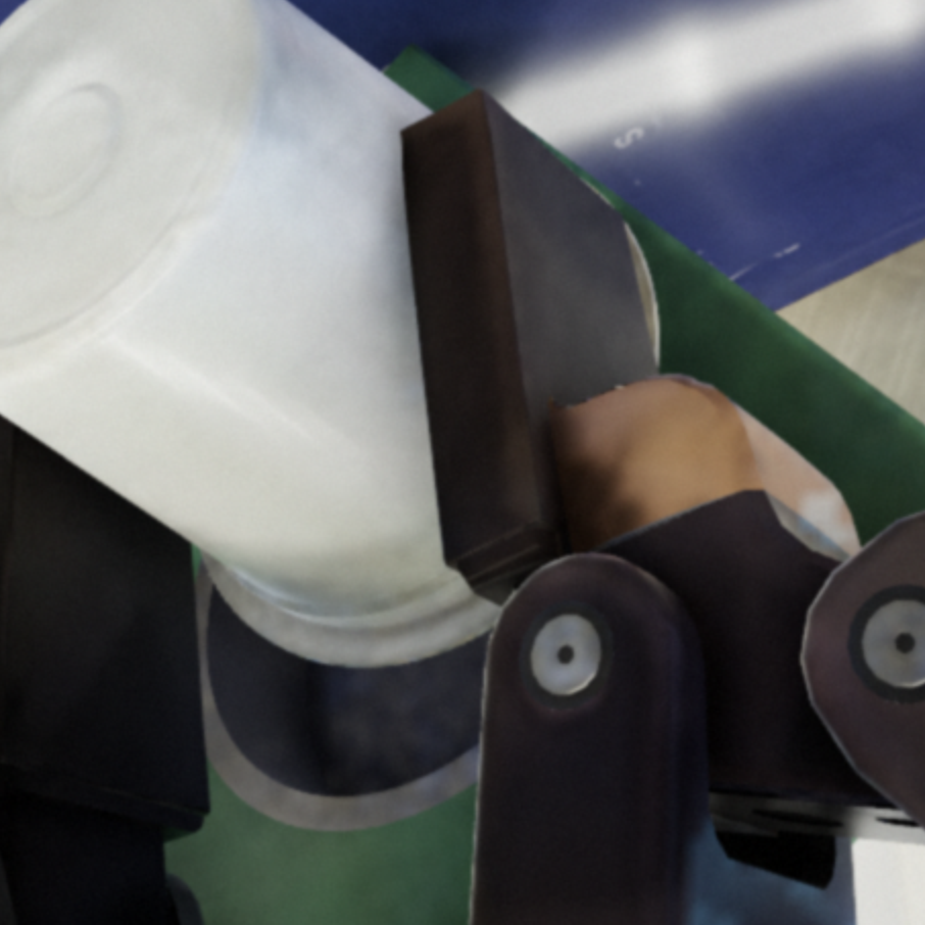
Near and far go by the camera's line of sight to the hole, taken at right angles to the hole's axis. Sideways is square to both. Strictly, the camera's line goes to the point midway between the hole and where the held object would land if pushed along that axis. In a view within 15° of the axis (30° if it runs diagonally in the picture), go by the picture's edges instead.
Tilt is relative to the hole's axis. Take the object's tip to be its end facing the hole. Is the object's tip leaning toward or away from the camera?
It's leaning away from the camera.
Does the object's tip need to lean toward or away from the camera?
It needs to lean toward the camera.
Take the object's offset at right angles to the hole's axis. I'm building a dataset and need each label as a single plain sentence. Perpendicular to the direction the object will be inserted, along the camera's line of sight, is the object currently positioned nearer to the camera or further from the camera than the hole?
It is positioned nearer to the camera.
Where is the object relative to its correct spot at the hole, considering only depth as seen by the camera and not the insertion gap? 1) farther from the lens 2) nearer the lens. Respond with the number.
2
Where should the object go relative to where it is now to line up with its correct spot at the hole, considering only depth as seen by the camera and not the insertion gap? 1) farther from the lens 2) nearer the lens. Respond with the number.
1
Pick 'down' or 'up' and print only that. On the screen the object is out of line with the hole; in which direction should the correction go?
down
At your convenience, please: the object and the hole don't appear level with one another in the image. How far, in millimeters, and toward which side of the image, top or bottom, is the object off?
Toward the top, 11 mm
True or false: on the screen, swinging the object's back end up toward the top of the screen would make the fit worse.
False
